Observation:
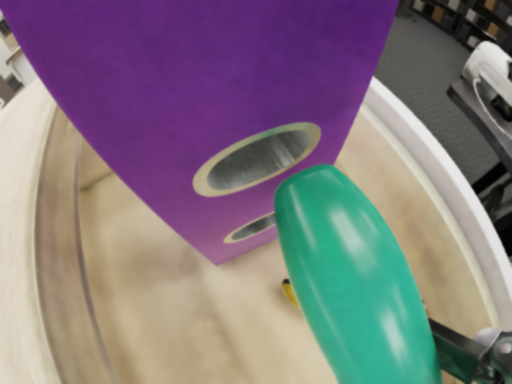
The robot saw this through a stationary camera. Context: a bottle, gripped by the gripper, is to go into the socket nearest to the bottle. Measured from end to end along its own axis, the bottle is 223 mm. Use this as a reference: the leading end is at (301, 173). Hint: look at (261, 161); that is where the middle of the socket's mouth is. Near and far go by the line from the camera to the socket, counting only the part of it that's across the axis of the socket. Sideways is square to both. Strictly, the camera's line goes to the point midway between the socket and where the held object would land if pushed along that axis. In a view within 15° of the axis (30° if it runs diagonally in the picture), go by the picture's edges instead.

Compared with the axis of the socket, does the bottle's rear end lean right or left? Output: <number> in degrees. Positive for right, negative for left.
-4

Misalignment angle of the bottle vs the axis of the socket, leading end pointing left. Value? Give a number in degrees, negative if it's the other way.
-4

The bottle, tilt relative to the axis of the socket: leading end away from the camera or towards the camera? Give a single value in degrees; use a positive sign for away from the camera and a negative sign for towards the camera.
-9

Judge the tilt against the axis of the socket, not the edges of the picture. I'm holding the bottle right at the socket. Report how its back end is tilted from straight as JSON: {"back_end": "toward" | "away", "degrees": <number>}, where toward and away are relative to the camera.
{"back_end": "away", "degrees": 9}

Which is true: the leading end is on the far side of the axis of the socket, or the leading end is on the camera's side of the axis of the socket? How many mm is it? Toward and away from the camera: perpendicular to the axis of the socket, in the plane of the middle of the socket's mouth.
far side, 6.8 mm

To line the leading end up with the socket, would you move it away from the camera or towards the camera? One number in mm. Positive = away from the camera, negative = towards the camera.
-6.8

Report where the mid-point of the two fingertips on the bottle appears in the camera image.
(381, 365)

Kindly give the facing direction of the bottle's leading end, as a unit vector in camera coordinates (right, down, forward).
[-0.41, -0.87, 0.26]

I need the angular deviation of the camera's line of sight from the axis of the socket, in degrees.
59°

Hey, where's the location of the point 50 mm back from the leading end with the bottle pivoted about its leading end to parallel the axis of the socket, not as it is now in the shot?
(371, 289)

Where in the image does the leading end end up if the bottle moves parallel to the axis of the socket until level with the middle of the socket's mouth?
(288, 154)
